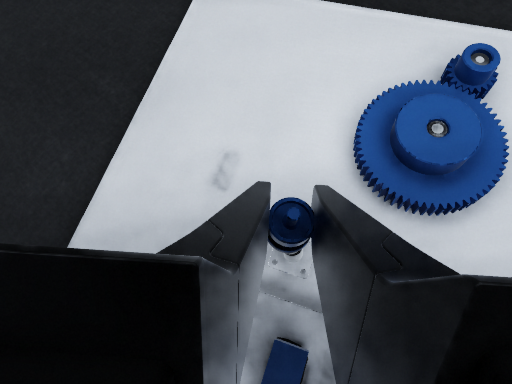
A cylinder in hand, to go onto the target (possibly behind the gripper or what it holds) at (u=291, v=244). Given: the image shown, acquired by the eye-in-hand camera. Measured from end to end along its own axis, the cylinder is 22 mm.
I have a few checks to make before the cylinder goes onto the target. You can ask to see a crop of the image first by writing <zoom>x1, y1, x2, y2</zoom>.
<zoom>250, 200, 350, 300</zoom>
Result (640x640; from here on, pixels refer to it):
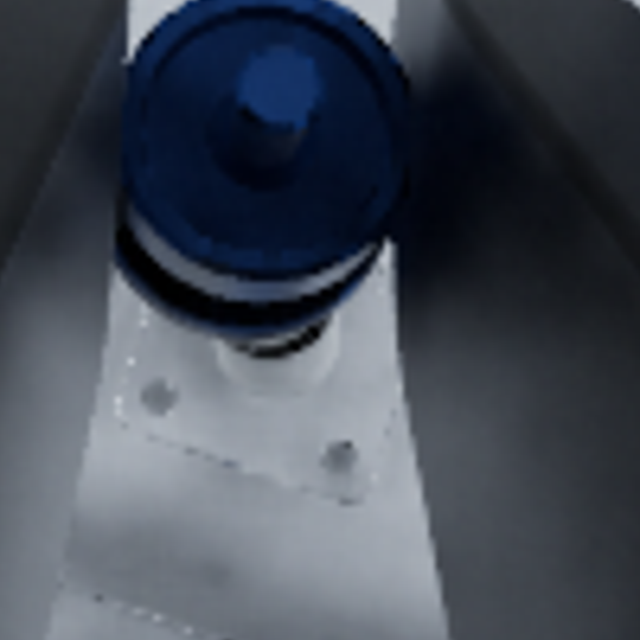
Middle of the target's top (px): (268, 287)
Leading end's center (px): (241, 195)
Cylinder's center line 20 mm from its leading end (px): (276, 99)
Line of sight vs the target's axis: 12.5 degrees
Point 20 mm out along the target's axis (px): (255, 206)

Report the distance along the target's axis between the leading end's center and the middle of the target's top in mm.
Can't tell exactly from nearly end-on: probably 21 to 37 mm. A look from the side would help.

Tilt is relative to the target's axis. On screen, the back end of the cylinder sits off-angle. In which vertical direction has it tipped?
Down

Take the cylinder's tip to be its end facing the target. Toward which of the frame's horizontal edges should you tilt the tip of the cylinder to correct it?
Toward the bottom edge

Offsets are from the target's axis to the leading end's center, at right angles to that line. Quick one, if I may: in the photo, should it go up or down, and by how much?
Up, 2 mm

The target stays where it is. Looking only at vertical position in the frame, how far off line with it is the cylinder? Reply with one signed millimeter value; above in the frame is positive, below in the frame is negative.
-2 mm

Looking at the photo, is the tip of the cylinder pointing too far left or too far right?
It's pointing too far left.

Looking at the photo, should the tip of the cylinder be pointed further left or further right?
It should be pointed further right.
